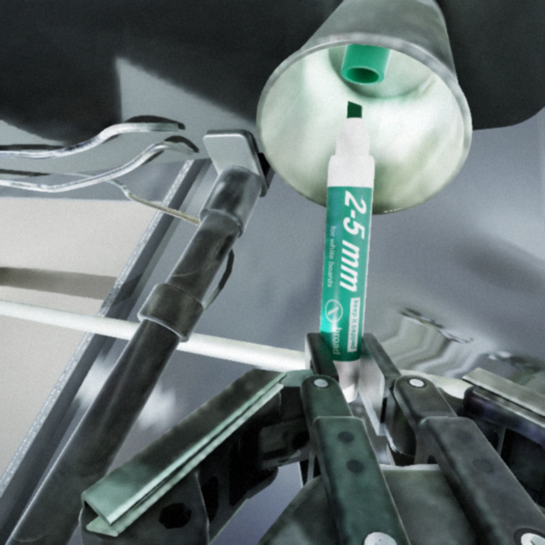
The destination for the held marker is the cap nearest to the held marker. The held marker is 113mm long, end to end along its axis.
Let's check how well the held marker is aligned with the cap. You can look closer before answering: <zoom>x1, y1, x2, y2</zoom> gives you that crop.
<zoom>310, 20, 480, 190</zoom>
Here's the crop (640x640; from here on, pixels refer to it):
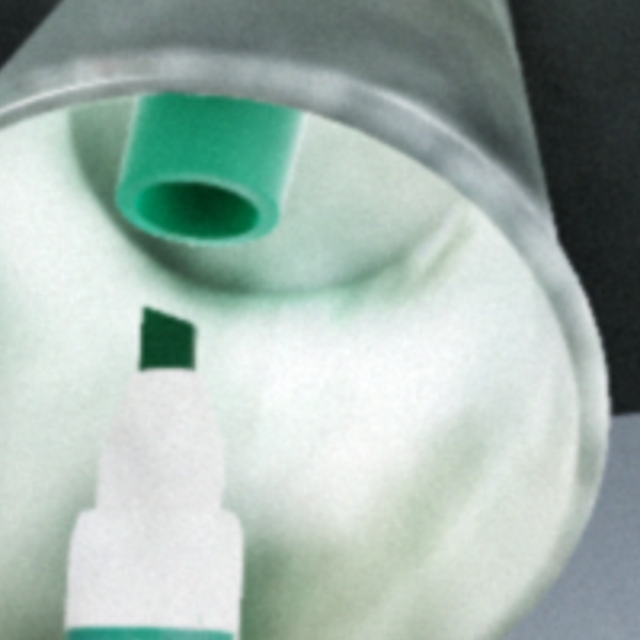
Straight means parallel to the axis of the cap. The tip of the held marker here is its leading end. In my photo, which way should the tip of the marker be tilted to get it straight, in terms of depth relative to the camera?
Away from the camera
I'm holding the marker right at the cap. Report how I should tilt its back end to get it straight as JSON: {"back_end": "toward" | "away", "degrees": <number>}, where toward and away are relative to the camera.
{"back_end": "toward", "degrees": 7}
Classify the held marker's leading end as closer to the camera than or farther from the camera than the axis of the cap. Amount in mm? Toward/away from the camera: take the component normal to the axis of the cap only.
Closer, 5 mm
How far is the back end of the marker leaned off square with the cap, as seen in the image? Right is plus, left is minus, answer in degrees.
9°
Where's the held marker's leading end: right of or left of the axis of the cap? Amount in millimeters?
Left, 1 mm
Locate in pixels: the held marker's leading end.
[164, 306]
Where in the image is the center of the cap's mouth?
[196, 211]
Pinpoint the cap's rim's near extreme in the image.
[202, 182]
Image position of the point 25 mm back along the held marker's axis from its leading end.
[148, 571]
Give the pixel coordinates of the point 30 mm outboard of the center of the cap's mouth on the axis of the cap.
[132, 512]
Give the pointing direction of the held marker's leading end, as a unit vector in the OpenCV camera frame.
[0.03, -0.99, -0.15]
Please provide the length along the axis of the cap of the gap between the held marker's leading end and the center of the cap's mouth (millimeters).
11 mm
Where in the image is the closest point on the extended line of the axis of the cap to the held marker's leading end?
[171, 325]
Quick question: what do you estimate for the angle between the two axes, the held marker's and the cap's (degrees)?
11°
